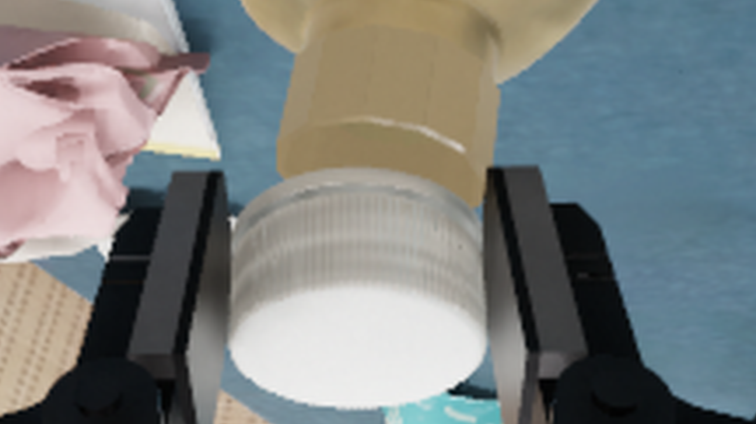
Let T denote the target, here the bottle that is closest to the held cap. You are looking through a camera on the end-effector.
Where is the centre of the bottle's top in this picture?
(380, 174)
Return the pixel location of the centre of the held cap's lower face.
(356, 244)
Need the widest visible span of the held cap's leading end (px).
252
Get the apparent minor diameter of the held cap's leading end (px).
142
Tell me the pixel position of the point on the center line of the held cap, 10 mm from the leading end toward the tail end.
(356, 301)
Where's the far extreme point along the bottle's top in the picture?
(372, 221)
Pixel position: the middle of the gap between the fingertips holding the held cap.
(355, 244)
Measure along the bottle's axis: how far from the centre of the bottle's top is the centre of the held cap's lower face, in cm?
0.86 cm
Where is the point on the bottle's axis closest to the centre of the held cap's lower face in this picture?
(371, 226)
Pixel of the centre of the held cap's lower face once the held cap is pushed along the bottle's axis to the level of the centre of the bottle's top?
(364, 194)
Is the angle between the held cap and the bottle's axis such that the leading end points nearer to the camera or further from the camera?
Further
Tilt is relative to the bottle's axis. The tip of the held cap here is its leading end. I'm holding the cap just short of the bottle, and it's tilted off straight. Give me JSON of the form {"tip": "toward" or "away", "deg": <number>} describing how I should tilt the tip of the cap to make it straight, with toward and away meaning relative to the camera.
{"tip": "toward", "deg": 10}
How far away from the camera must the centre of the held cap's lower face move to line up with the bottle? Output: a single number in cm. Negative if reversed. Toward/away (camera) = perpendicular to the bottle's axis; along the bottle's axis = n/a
-0.72
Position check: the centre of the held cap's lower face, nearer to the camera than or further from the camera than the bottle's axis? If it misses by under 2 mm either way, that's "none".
Further
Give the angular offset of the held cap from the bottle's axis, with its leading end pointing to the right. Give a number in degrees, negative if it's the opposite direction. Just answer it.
-9
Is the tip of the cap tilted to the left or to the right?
The tip is tilted to the left.
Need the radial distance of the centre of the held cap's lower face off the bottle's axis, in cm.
0.74
